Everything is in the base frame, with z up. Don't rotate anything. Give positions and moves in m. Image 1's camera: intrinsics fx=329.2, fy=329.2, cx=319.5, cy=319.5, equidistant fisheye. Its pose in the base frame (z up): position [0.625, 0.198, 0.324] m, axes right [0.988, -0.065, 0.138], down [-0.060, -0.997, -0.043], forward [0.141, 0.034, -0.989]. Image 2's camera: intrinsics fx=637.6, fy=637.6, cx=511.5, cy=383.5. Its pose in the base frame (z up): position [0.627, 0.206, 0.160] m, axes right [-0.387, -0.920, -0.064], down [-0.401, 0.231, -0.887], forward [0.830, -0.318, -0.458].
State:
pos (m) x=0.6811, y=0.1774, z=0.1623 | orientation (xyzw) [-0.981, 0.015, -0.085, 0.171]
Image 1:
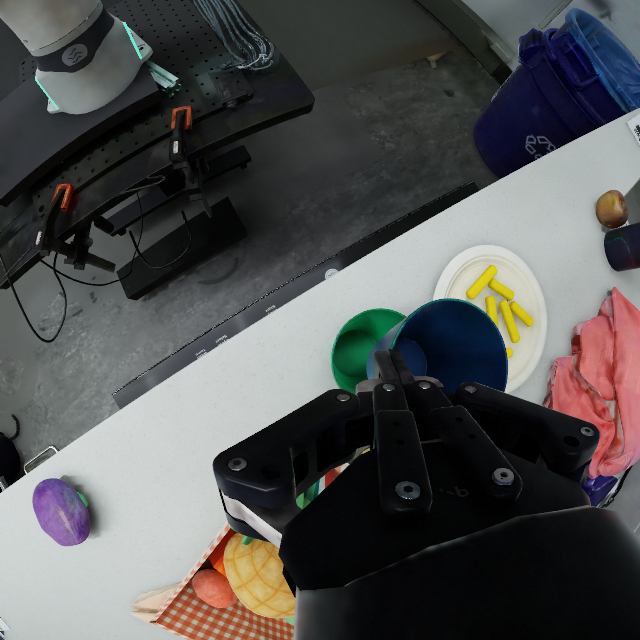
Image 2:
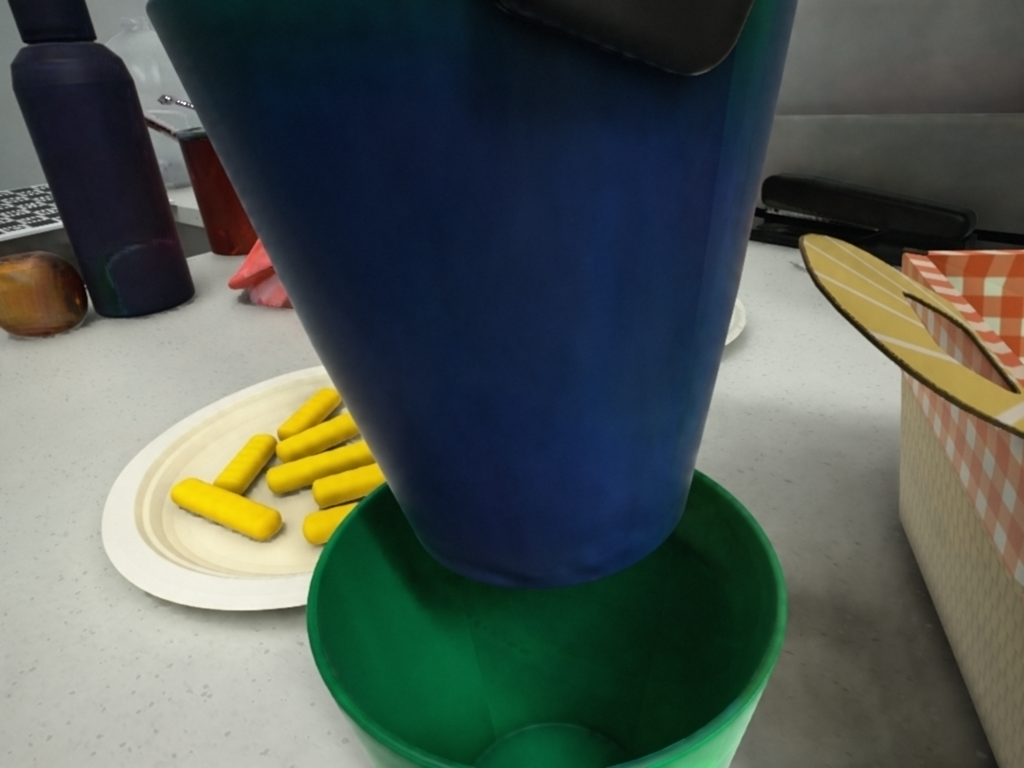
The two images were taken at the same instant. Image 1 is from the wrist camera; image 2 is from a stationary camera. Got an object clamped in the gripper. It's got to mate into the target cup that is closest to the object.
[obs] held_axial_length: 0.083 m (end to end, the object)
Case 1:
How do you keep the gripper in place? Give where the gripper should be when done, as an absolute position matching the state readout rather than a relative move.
x=0.6811, y=0.1774, z=0.1623

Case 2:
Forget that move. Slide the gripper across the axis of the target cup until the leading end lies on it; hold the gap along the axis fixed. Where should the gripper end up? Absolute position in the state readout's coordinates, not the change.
x=0.6693, y=0.1843, z=0.1623

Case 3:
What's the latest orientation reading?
[-0.981, 0.015, -0.085, 0.171]
